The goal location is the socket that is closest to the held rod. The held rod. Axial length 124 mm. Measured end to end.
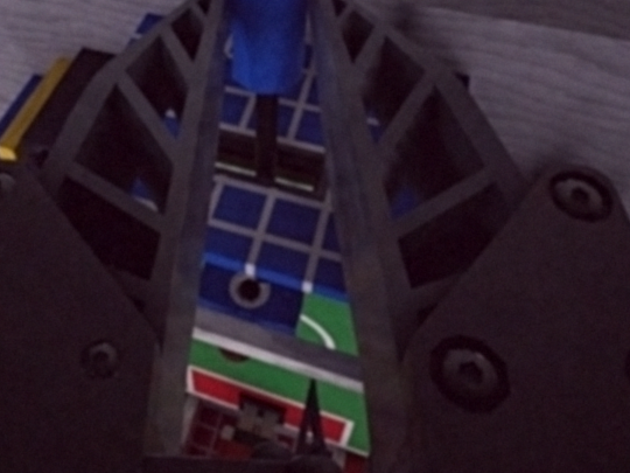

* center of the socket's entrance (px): (249, 288)
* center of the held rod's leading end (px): (263, 279)
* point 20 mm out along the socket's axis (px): (250, 254)
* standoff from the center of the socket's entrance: 9.3 mm
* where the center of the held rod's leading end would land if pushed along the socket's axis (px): (262, 294)
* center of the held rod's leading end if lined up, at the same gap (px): (250, 272)
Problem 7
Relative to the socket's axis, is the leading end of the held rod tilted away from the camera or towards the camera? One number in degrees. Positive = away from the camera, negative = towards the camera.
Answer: -1.4
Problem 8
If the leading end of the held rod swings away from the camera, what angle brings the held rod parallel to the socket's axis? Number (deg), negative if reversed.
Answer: 1.4
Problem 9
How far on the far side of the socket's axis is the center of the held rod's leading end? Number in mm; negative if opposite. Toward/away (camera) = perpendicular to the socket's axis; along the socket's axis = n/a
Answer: -1.8
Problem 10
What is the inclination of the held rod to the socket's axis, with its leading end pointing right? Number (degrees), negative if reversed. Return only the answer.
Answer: 0.7
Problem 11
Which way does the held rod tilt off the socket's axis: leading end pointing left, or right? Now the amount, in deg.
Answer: 0.7° right
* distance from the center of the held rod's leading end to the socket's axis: 4.3 mm
